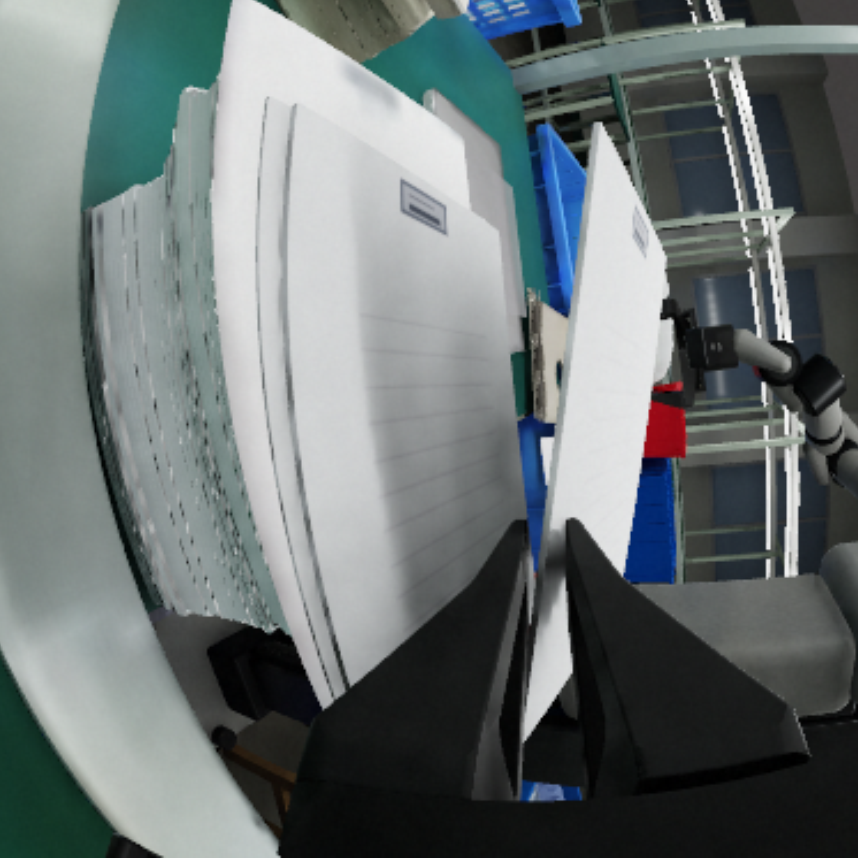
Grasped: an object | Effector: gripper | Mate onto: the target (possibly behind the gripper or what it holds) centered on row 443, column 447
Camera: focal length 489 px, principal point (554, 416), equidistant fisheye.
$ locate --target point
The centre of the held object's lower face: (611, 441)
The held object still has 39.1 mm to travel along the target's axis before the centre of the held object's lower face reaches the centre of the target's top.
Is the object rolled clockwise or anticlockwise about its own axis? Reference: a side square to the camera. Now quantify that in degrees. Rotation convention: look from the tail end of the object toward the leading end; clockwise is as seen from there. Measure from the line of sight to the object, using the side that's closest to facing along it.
6 degrees anticlockwise

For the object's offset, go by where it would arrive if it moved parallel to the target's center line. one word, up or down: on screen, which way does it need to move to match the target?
up

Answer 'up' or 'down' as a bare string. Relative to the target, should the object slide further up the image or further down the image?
up

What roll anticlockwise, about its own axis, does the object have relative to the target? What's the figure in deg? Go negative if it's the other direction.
-3

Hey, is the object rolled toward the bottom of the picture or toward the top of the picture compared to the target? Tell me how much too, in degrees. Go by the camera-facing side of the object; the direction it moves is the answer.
3 degrees up

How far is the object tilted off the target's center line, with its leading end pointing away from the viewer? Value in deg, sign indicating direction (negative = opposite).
+3

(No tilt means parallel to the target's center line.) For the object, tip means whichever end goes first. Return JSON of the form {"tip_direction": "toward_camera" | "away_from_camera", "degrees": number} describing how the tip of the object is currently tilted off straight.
{"tip_direction": "away_from_camera", "degrees": 3}

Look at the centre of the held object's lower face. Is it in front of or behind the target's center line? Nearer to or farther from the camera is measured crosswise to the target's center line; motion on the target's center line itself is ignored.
behind

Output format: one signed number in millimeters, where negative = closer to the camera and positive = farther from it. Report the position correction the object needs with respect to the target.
-34.2

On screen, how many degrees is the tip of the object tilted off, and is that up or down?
13°, up

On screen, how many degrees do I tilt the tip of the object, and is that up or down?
13°, down

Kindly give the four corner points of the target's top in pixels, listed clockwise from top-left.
(295, 99), (498, 230), (539, 611), (391, 802)

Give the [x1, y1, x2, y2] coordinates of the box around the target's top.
[295, 99, 539, 802]

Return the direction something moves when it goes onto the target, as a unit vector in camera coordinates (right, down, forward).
[-0.95, 0.09, 0.29]

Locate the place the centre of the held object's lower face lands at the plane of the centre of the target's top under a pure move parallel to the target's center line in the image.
(497, 449)
